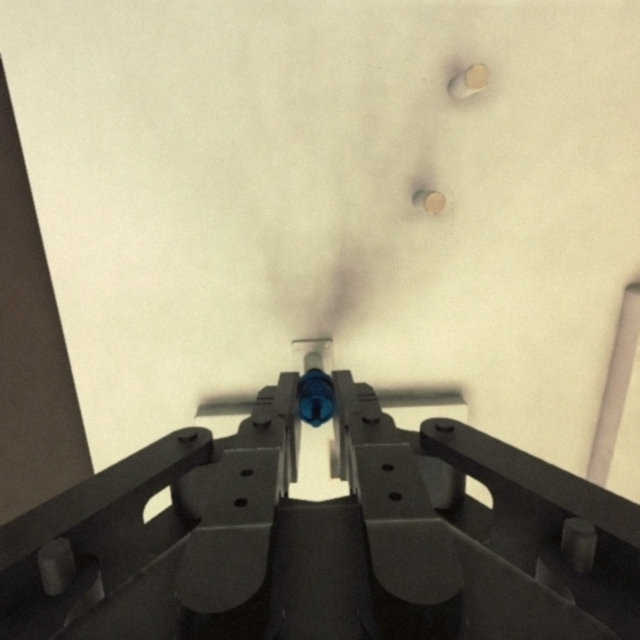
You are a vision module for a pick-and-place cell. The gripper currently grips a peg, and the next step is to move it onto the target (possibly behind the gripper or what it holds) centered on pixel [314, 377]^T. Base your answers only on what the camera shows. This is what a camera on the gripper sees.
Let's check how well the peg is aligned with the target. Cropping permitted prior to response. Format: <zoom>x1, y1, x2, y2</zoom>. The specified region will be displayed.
<zoom>280, 340, 380, 440</zoom>
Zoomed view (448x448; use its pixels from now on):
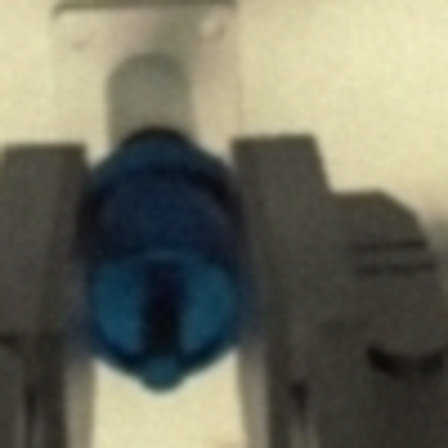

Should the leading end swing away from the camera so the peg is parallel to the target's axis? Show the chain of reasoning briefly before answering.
Leading end at (161, 203)
20 mm back along its center line: (164, 359)
If it were straight, that would be at (170, 325)
The difference has a component of 34.5 px away from the camera
At about 11.58 px/mm, that's 34.5 / 11.58 = 3.0 mm
Its rear end leans asin(3.0 / 20) = 9° that way, so its leading end points toward the camera
Final answer: yes

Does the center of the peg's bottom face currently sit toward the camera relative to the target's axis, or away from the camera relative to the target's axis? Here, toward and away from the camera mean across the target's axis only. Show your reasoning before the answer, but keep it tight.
Leading end at (161, 203), target at (156, 166)
Gap along the axis ≈ 3.1 mm
Pushed straight on, it lands at (160, 186)
Its miss has a component of 20.5 px away from the camera
Scale that way ≈ 10.47 px/mm
Offset = 20.5 / 10.47 = 2.0 mm
Final answer: away

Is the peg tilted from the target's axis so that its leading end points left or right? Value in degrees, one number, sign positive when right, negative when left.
2
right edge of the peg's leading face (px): (244, 198)
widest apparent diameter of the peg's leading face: 166 px
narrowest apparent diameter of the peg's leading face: 132 px
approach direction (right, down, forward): [-0.04, -0.32, 0.95]
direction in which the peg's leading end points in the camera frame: [-0.02, -0.46, 0.89]
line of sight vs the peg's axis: 36 deg
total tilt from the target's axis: 9 deg
